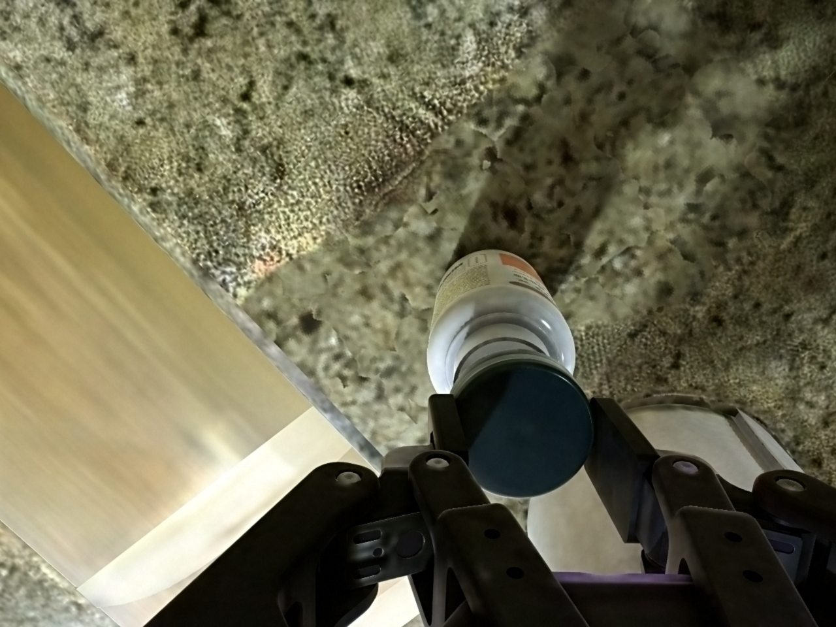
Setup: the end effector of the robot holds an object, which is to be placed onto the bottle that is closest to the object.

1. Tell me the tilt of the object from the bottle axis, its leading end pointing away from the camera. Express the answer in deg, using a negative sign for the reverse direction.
2
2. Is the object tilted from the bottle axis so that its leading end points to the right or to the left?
Left
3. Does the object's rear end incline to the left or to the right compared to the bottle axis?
Right
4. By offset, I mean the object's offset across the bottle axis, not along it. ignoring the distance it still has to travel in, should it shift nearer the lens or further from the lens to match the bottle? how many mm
nearer the lens, 5.3 mm
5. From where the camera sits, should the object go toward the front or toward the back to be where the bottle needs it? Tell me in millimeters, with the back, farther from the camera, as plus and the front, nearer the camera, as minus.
-5.3 mm
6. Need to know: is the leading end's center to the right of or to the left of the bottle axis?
Right
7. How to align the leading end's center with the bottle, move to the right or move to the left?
Left
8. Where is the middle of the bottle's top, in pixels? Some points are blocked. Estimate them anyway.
(505, 386)
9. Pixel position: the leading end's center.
(514, 414)
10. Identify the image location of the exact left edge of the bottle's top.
(453, 395)
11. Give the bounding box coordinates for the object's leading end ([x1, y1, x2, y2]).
[445, 348, 583, 476]
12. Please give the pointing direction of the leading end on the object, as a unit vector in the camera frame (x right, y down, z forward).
[0.01, -0.23, 0.97]
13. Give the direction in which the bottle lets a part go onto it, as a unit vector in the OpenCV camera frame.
[0.07, -0.27, 0.96]
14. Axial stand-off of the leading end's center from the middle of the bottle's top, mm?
8.9 mm
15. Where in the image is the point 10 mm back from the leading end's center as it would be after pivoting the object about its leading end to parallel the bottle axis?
(517, 430)
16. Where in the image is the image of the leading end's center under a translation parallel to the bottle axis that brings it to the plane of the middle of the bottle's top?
(511, 401)
